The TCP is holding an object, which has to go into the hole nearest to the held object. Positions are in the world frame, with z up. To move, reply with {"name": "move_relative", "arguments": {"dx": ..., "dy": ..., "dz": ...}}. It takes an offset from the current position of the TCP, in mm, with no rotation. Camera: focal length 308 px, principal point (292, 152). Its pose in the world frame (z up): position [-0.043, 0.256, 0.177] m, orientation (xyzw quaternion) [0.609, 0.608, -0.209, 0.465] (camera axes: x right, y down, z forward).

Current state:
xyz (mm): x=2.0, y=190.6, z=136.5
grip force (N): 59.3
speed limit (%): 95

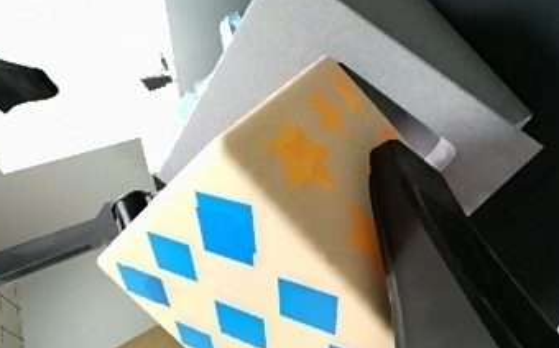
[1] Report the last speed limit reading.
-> 95%
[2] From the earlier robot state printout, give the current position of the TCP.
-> x=2.0, y=190.6, z=136.5
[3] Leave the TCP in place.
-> {"name": "move_relative", "arguments": {"dx": 0.0, "dy": 0.0, "dz": 0.0}}
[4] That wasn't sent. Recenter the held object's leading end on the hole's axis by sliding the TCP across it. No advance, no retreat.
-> {"name": "move_relative", "arguments": {"dx": 3.3, "dy": 2.7, "dz": -2.0}}
